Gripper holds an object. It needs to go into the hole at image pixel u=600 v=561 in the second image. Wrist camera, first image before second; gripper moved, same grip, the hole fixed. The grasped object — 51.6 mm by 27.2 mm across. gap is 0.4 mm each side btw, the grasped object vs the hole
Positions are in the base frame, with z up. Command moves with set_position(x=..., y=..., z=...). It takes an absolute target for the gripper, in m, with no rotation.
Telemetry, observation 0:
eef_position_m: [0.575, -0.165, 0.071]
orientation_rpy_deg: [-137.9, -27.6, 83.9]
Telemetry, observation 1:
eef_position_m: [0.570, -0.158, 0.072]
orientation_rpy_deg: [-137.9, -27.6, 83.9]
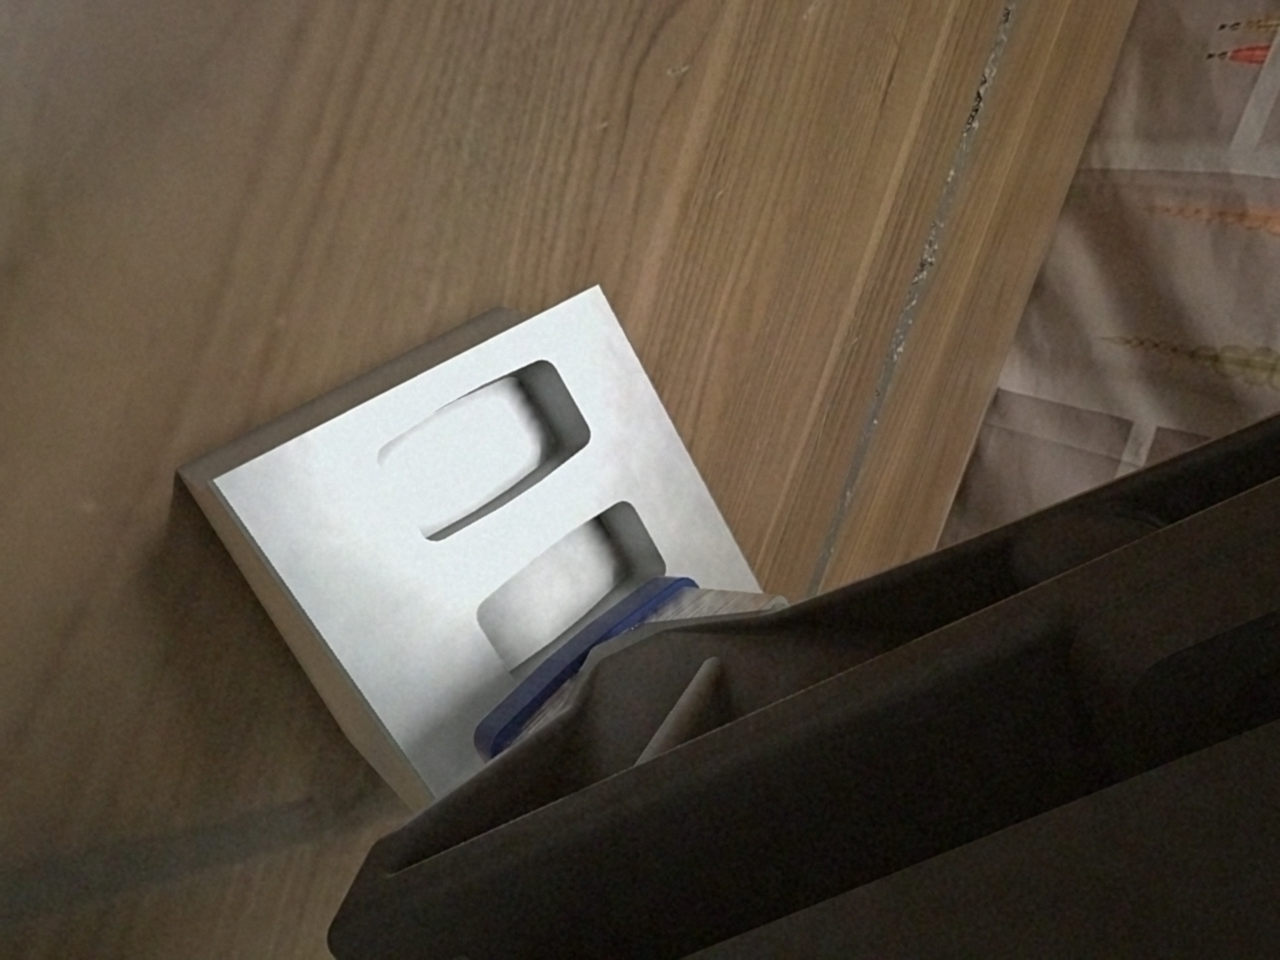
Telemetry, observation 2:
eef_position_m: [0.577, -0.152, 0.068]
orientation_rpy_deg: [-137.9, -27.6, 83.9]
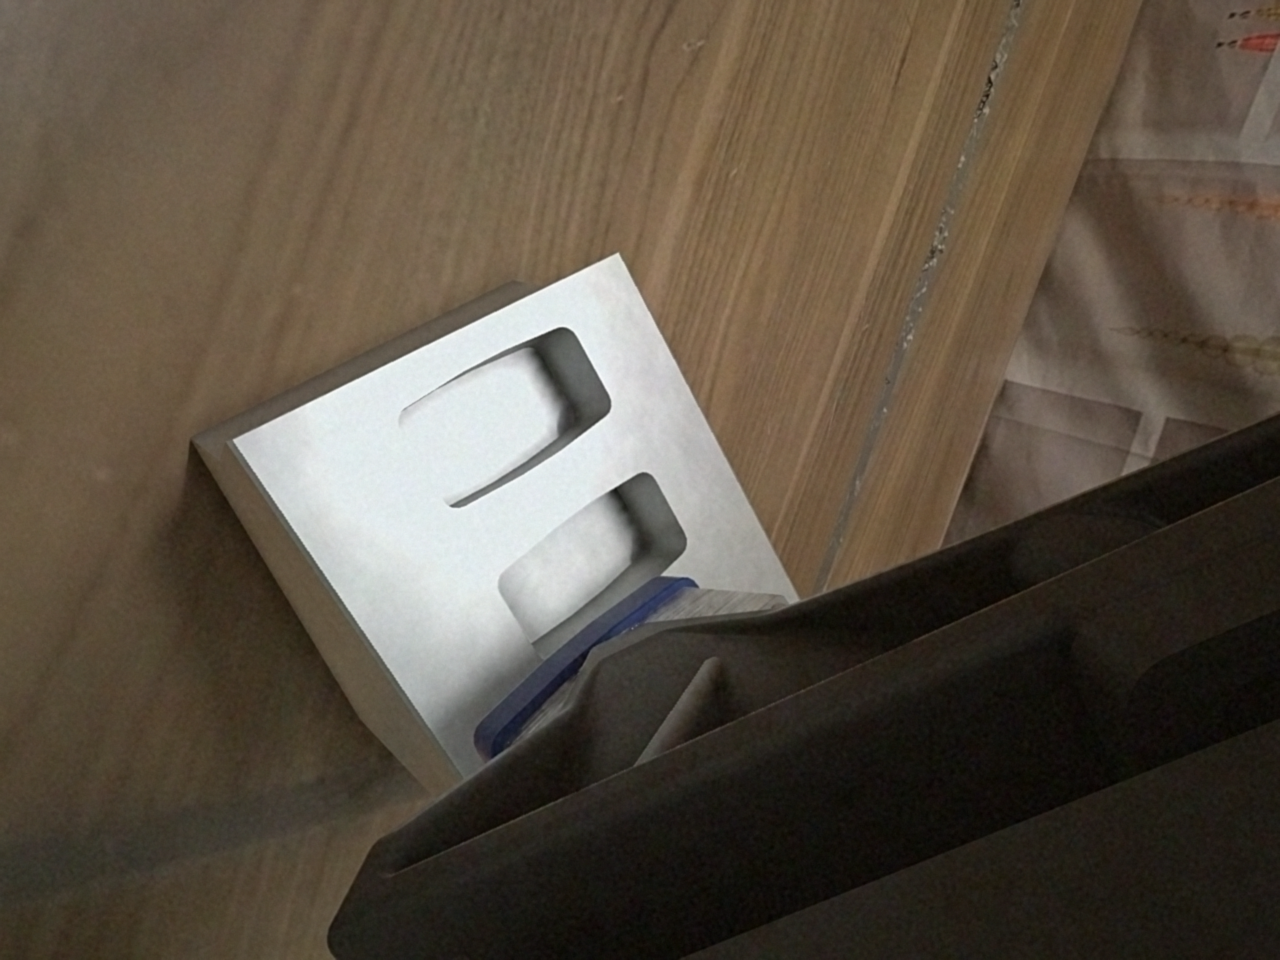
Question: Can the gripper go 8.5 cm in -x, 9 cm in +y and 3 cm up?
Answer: set_position(x=0.492, y=-0.062, z=0.098)
